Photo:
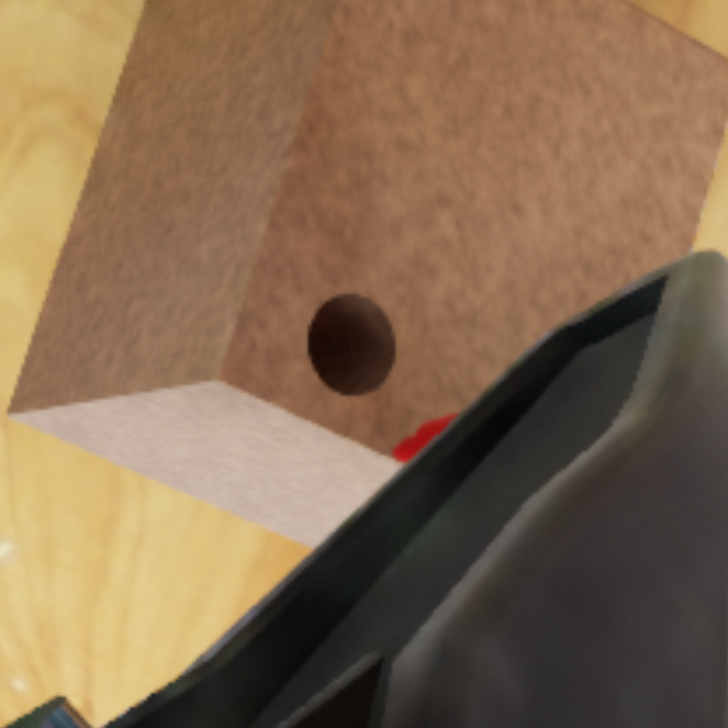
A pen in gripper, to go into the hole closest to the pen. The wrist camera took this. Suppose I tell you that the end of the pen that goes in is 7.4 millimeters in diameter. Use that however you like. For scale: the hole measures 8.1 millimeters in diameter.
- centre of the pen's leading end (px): [397, 452]
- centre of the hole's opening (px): [352, 345]
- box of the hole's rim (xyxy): [307, 293, 395, 396]
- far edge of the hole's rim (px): [395, 339]
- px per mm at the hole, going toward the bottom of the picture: 12.7
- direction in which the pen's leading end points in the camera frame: [-0.54, 0.07, 0.84]
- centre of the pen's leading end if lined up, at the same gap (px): [364, 342]
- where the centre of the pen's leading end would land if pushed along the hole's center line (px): [384, 453]

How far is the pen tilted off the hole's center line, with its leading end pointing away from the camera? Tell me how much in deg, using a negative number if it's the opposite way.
-4

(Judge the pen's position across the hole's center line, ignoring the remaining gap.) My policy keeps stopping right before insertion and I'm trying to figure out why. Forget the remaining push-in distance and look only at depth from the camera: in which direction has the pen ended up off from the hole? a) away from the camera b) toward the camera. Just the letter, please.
a
